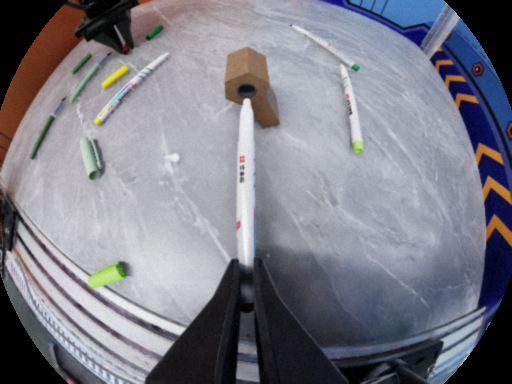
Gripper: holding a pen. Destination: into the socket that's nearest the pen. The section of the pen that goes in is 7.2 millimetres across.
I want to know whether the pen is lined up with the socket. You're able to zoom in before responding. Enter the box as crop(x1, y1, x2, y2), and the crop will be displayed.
crop(190, 50, 290, 150)
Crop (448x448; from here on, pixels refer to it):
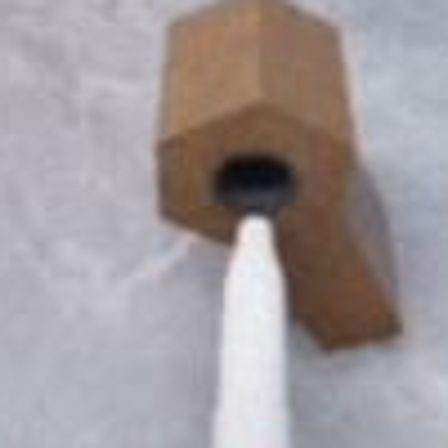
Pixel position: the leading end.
x=256, y=203
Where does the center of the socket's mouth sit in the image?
x=253, y=183
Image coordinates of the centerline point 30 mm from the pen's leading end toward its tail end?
x=252, y=390
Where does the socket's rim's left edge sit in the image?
x=213, y=185
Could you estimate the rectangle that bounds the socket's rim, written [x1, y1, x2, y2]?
[213, 155, 293, 210]
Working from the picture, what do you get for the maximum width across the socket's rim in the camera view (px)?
79 px
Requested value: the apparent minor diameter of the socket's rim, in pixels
55 px
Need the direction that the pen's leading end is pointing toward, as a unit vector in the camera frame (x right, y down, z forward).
[0.00, -1.00, 0.10]
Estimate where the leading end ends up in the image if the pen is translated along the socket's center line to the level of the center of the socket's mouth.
x=256, y=197
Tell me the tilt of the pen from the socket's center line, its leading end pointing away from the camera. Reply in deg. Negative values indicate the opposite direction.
-11
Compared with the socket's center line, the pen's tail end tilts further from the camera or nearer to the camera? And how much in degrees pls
further, 11°
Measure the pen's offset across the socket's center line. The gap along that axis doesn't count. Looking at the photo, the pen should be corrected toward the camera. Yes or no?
Yes
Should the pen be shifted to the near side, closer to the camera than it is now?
Yes
